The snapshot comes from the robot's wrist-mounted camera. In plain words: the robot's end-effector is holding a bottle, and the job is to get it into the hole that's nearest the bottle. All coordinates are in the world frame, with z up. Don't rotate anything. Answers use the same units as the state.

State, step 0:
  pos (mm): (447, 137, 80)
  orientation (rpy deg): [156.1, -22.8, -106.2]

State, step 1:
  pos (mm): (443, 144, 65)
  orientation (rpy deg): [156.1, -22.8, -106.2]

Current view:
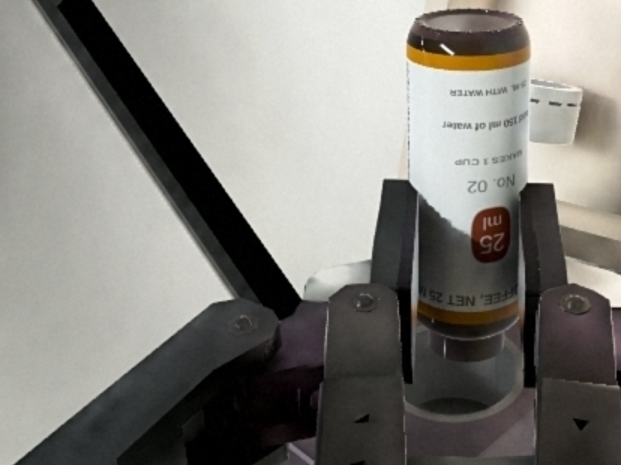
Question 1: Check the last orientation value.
[156.1, -22.8, -106.2]
